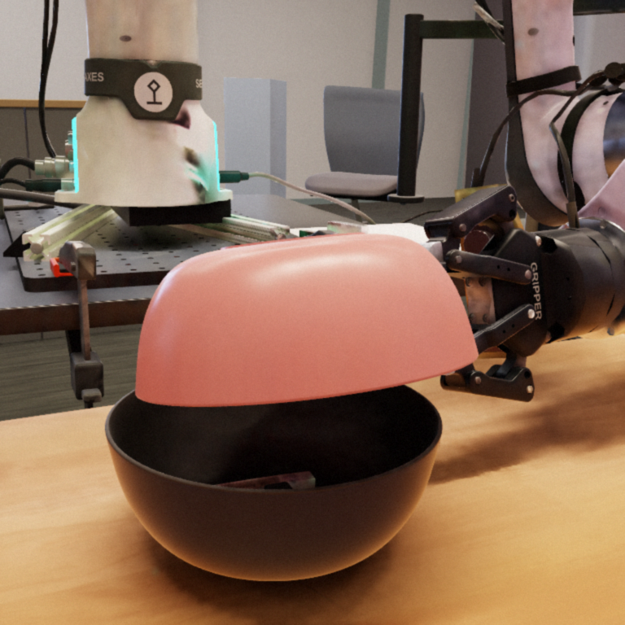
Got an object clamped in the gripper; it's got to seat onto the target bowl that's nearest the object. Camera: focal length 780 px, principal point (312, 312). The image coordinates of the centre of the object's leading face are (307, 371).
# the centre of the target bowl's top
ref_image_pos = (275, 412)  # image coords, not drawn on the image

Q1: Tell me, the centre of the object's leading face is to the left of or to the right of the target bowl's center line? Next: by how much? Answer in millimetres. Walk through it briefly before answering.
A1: Leading end at (307, 371), target bowl at (275, 412)
Gap along the axis ≈ 23.4 mm
Pushed straight on, it lands at (306, 414)
Its miss has a component of 31.1 px to the right
Scale that way ≈ 1.95 px/mm
Offset = 31.1 / 1.95 = 15.9 mm
=> right, 15.9 mm
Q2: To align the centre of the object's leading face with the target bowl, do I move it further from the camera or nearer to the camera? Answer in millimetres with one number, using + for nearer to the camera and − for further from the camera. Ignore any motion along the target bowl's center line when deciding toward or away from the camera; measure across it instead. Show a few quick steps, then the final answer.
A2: Leading end at (307, 371), target bowl at (275, 412)
Gap along the axis ≈ 23.4 mm
Pushed straight on, it lands at (306, 414)
Its miss has a component of 1.8 px nearer to the camera
Scale that way ≈ 0.74 px/mm
Offset = 1.8 / 0.74 = 2.4 mm
=> -2.4
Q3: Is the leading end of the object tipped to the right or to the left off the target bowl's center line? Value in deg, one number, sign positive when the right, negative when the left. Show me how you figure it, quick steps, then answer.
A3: Leading end at (307, 371)
50 mm back along its center line: (296, 272)
If it were straight, that would be at (308, 273)
The difference has a component of 12.1 px to the left
At about 2.02 px/mm, that's 12.1 / 2.02 = 6.0 mm
Its top leans asin(6.0 / 50) = 7° that way, so its leading end points to the right
=> 7
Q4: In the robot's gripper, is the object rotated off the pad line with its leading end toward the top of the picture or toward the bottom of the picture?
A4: down
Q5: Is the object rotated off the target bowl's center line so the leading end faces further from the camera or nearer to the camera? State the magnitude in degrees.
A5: nearer, 11 deg
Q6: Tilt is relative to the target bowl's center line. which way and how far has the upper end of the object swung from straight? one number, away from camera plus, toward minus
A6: +11°
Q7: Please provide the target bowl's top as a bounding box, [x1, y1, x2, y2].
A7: [105, 360, 442, 491]
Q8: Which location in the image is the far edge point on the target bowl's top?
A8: (278, 360)
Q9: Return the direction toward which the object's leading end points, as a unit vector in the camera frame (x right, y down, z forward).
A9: [0.11, 0.99, 0.06]
